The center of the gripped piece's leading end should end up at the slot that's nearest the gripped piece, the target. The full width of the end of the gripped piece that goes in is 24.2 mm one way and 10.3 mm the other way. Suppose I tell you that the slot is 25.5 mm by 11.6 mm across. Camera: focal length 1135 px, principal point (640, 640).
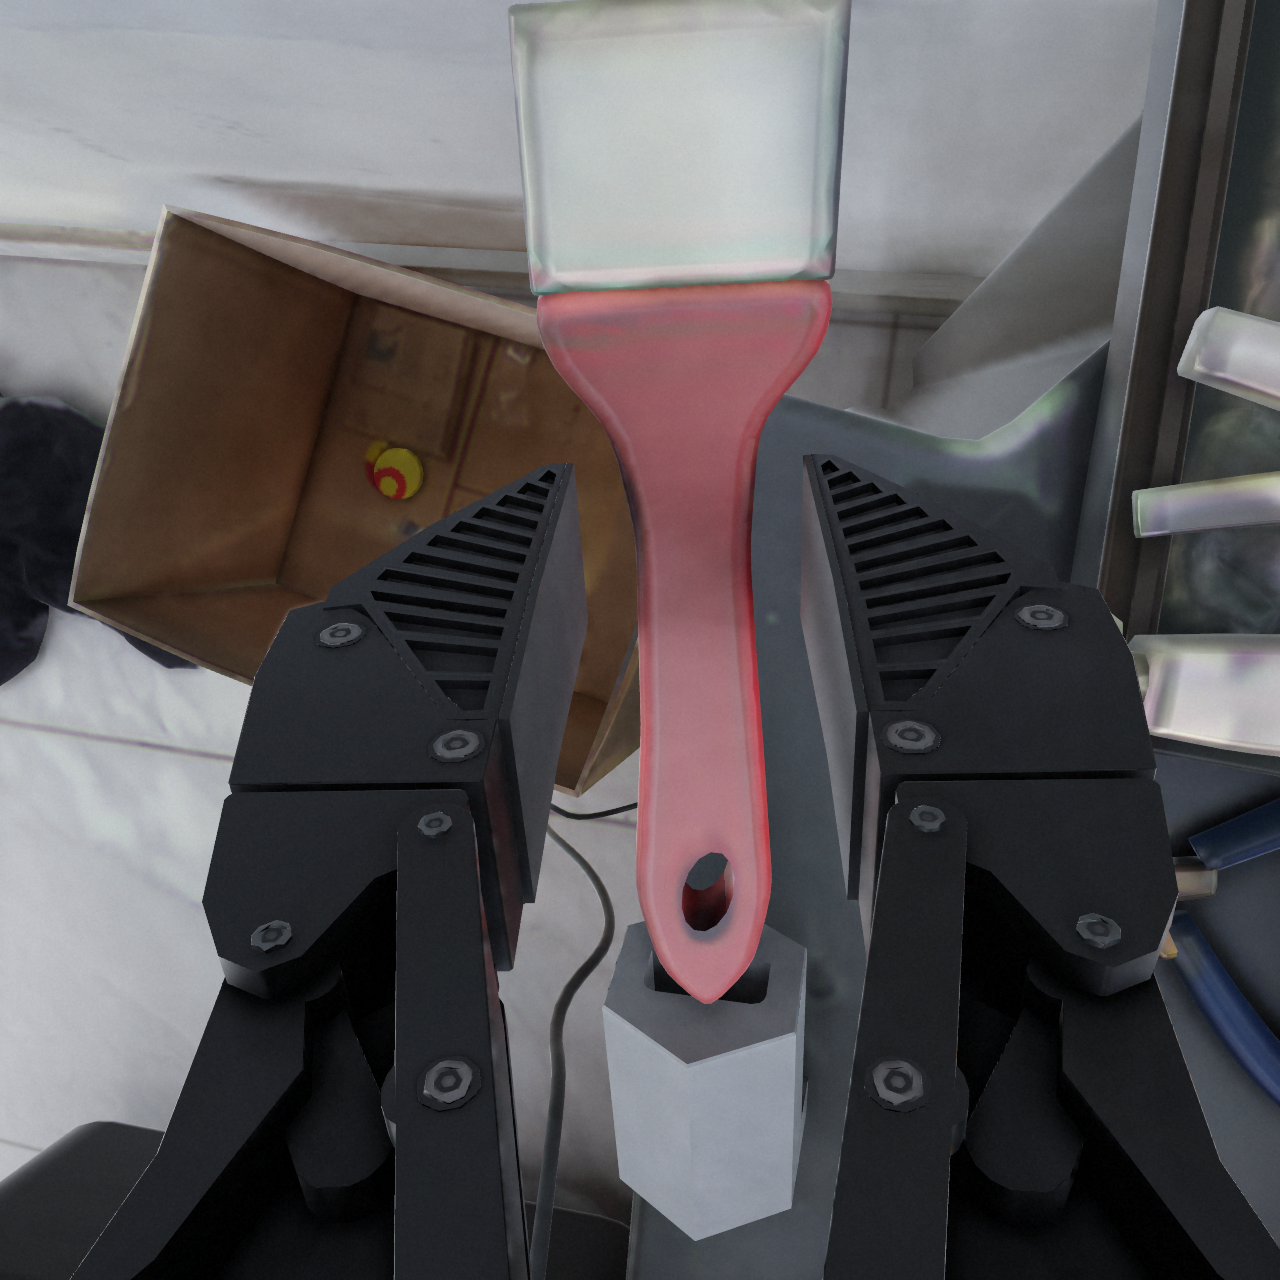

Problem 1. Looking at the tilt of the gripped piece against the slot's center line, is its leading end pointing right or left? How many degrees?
0°
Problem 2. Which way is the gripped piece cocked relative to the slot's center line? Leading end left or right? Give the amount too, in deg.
0°
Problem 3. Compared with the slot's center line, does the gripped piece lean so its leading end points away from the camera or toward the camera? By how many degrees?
0°
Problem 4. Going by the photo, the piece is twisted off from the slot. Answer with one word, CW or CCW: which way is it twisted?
CCW
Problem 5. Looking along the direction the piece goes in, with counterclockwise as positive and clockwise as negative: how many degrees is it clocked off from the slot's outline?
11°
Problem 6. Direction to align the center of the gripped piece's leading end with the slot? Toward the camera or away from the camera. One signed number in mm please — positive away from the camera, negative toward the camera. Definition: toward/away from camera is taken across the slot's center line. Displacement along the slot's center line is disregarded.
11.6
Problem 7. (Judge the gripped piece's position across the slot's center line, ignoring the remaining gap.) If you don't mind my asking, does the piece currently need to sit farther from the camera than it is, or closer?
farther
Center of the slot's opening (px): (706, 975)
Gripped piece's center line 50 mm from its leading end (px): (700, 785)
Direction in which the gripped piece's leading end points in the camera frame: [0.05, 0.85, 0.52]
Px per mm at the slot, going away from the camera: 3.7
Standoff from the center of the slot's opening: 9.5 mm
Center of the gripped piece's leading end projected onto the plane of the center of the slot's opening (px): (707, 1021)
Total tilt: 0°
